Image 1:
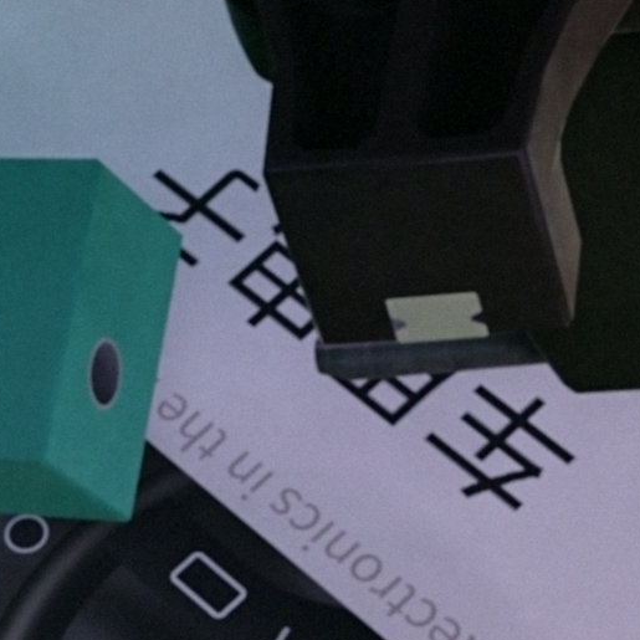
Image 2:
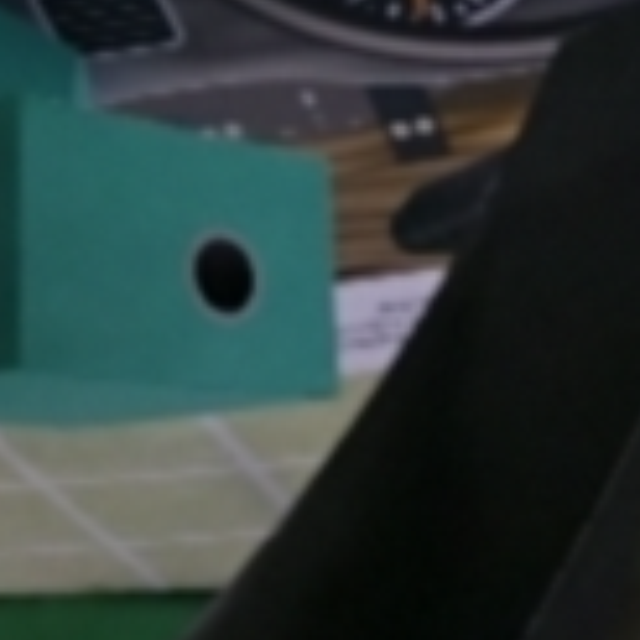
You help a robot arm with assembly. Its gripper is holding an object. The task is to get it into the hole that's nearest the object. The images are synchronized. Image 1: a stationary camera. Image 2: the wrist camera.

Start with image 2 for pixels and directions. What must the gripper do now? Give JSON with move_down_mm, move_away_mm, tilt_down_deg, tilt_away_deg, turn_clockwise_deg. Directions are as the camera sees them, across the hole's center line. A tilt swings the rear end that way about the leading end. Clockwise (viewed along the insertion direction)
{"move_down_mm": 0.3, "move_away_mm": 2.9, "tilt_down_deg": 7, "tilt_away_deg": 7, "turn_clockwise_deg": 0}
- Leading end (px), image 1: (319, 356)
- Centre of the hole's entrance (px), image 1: (105, 373)
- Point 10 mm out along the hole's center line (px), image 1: (185, 377)
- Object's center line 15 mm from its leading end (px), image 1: (454, 344)
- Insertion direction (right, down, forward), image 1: [-0.86, -0.06, 0.51]
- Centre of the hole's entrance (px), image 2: (224, 275)
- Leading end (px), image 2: (410, 231)
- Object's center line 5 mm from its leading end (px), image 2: (449, 214)
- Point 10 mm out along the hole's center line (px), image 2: (300, 259)
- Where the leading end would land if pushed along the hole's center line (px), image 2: (199, 277)
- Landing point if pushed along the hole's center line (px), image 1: (107, 348)
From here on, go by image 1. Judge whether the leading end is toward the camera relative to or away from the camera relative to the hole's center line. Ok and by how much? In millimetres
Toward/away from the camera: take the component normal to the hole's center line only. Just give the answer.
Away, 0.4 mm
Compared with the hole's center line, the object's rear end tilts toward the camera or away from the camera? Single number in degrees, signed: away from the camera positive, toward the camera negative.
+8
